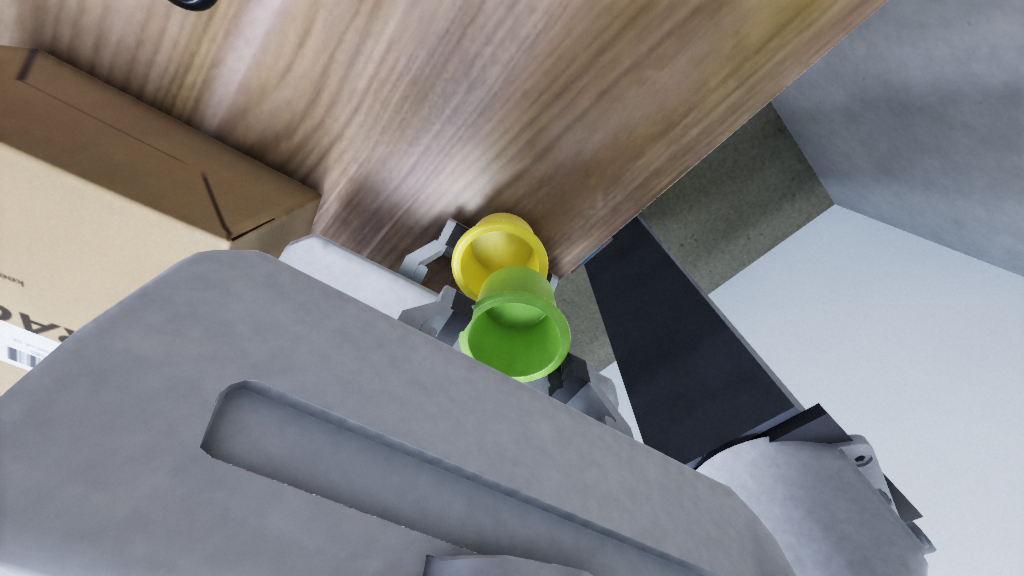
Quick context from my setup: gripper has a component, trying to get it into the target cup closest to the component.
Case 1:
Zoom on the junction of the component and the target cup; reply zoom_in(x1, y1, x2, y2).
zoom_in(420, 190, 600, 370)
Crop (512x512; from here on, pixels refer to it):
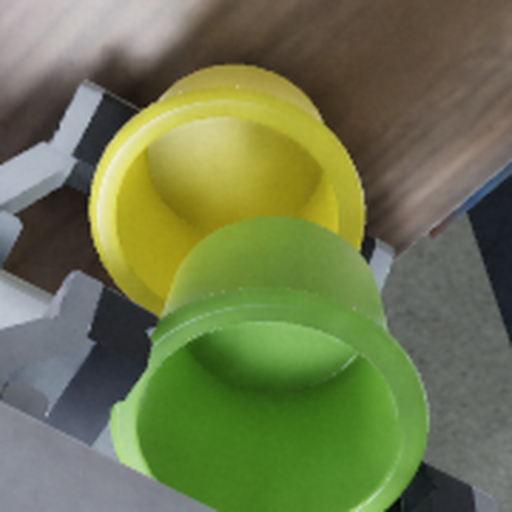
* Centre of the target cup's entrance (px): [226, 223]
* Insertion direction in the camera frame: [0.02, -0.49, 0.87]
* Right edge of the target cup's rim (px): [338, 231]
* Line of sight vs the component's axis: 32°
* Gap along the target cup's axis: 17.9 mm
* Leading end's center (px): [275, 308]
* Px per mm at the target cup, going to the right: 5.0
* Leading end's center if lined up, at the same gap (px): [221, 266]
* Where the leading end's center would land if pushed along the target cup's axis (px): [276, 263]
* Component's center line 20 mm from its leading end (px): [271, 370]

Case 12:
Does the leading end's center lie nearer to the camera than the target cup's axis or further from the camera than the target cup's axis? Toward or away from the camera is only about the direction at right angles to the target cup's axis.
Further

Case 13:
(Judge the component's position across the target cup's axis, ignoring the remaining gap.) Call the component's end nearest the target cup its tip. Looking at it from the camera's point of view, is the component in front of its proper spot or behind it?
behind
